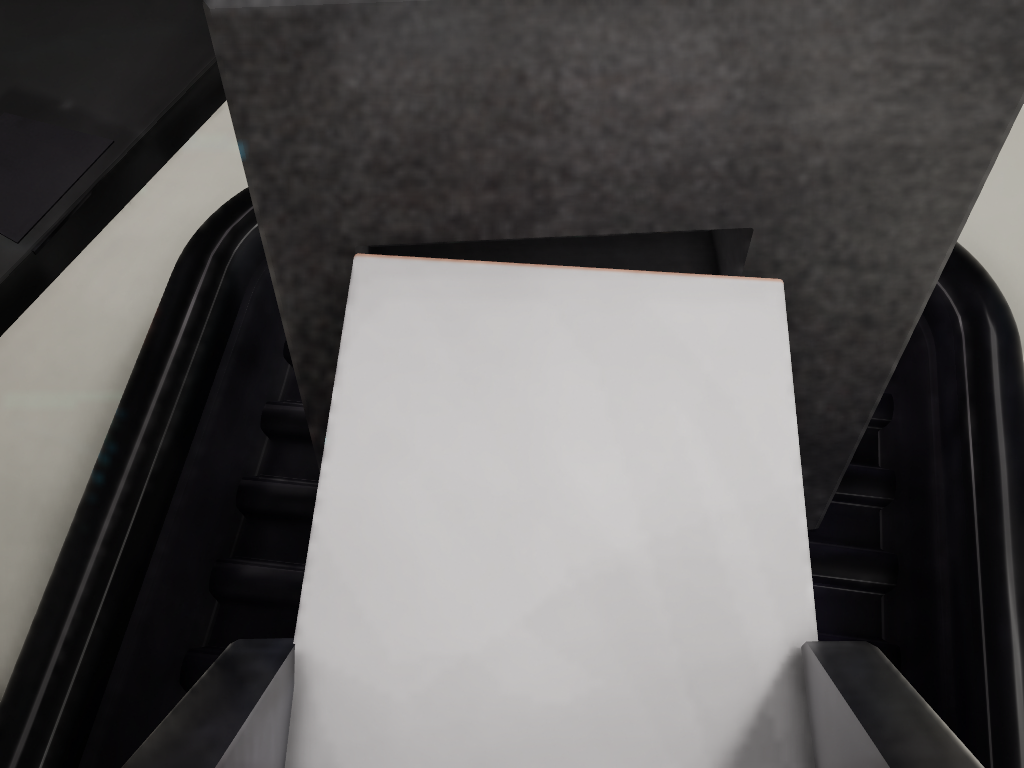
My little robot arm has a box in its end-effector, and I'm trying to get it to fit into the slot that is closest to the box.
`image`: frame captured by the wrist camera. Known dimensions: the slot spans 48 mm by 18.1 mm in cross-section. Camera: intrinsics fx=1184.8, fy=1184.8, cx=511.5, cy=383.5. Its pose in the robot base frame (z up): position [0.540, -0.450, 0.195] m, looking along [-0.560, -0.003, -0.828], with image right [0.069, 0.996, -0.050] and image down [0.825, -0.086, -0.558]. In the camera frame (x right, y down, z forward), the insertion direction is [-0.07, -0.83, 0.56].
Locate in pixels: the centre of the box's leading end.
[563, 309]

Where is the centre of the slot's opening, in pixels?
[553, 284]

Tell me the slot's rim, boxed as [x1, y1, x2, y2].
[354, 227, 754, 336]

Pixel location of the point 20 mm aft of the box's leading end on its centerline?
[558, 463]

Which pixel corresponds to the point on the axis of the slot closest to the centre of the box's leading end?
[561, 361]

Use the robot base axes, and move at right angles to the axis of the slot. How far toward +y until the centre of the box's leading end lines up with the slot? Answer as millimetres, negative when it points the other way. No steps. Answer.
-0.4

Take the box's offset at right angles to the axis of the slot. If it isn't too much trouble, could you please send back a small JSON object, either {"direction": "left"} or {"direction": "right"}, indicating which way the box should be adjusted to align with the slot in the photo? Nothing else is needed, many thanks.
{"direction": "left"}

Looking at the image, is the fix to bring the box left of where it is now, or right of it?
The fix is to bring it left.

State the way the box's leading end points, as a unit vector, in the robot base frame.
[-0.99, 0.12, 0.01]

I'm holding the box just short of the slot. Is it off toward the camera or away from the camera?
It's off toward the camera.

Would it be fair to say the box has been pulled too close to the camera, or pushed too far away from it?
pulled

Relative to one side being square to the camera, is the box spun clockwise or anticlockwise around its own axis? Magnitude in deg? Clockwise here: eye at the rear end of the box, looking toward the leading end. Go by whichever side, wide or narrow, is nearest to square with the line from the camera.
3° clockwise

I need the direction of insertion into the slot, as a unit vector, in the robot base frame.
[-1.00, 0.00, 0.00]

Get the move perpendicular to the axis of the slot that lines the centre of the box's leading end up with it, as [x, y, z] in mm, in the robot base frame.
[0.0, -0.4, -10.1]

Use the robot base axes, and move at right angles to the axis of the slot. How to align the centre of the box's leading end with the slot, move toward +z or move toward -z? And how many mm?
10.1 mm -z

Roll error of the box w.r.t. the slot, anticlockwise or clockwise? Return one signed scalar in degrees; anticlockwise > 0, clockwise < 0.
-1

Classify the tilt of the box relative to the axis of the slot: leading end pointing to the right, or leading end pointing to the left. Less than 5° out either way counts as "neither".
right

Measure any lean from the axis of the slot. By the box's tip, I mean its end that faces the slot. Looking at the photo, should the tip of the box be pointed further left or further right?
It should be pointed further left.
